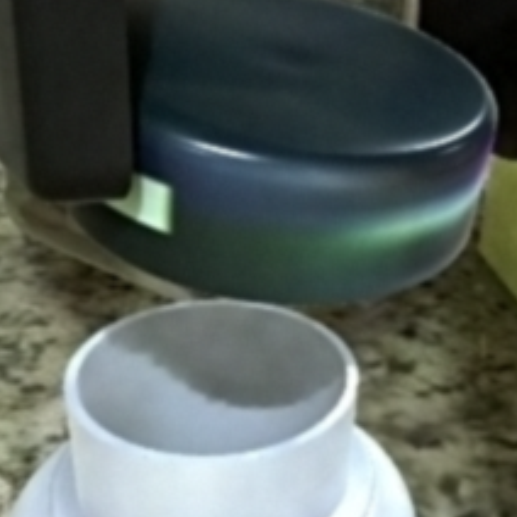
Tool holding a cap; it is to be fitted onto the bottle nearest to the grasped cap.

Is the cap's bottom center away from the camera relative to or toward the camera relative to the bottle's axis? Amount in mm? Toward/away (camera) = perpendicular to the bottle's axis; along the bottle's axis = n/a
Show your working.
Bottom at (276, 185), bottle at (217, 370)
Gap along the axis ≈ 22.4 mm
Pushed straight on, it lands at (272, 368)
Its miss has a component of 0.9 px away from the camera
Scale that way ≈ 5.06 px/mm
Offset = 0.9 / 5.06 = 0.2 mm
Final answer: 0.2 mm away
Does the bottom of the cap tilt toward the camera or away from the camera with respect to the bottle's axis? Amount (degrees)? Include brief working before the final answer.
If it were straight, the cap would be seen about 67° from end-on
It's seen about 60° from end-on
Its top leans 67 - 60 = 7° toward the camera, so its bottom points away from the camera
Final answer: 7° away
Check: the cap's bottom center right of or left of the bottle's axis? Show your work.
Bottom at (276, 185), bottle at (217, 370)
Gap along the axis ≈ 22.4 mm
Pushed straight on, it lands at (272, 368)
Its miss has a component of 55.0 px right
Scale that way ≈ 9.07 px/mm
Offset = 55.0 / 9.07 = 6.1 mm
Final answer: right
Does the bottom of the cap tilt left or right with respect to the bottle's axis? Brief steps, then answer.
Bottom at (276, 185)
10 mm back along its center line: (285, 93)
If it were straight, that would be at (278, 87)
The difference has a component of 6.7 px right
At about 10.83 px/mm, that's 6.7 / 10.83 = 0.6 mm
Its top leans asin(0.6 / 10) = 3° that way, so its bottom points left
Final answer: left
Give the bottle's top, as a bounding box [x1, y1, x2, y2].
[64, 298, 359, 465]
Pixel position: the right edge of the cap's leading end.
(467, 203)
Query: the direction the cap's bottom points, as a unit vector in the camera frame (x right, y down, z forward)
[-0.21, 0.78, 0.59]
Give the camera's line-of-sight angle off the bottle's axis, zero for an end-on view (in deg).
55
